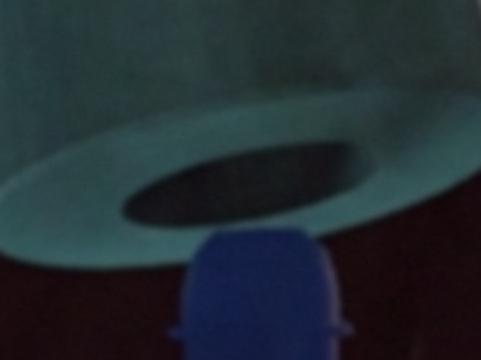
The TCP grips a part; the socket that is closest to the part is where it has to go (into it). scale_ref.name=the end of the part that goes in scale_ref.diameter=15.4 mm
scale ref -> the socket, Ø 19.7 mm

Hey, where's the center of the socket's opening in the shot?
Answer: (254, 187)

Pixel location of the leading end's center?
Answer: (258, 230)

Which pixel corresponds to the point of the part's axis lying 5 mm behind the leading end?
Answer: (260, 306)

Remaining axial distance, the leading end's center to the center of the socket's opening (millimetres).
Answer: 3.0 mm

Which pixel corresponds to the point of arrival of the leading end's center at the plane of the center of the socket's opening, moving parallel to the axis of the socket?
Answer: (251, 188)

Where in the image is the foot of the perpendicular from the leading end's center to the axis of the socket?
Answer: (261, 230)

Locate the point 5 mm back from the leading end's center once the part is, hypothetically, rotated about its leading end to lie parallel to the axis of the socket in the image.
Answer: (271, 303)

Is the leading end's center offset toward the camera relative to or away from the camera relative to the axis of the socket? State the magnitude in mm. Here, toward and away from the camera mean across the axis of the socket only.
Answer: toward, 0.1 mm

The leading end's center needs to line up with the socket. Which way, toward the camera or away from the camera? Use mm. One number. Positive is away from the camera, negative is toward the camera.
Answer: +0.1

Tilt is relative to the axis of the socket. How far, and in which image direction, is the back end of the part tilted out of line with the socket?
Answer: 10° to the left

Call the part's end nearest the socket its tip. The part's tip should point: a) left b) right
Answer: a

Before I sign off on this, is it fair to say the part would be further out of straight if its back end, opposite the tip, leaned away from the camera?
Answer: Yes

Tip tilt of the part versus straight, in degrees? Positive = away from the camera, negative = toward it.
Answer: -10°

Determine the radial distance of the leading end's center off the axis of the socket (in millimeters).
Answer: 0.3 mm
